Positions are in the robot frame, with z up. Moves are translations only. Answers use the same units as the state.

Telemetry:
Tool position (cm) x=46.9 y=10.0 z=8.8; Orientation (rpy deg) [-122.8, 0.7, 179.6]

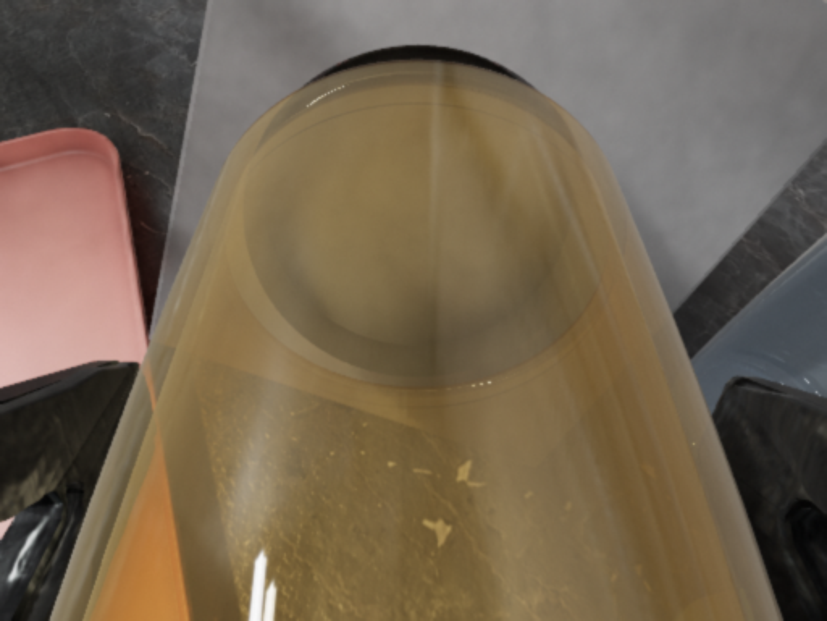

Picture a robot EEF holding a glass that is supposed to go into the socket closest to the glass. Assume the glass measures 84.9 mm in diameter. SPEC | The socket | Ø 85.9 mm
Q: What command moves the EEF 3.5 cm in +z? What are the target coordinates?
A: x=46.9 y=10.0 z=12.3

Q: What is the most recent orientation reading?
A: [-122.8, 0.7, 179.6]
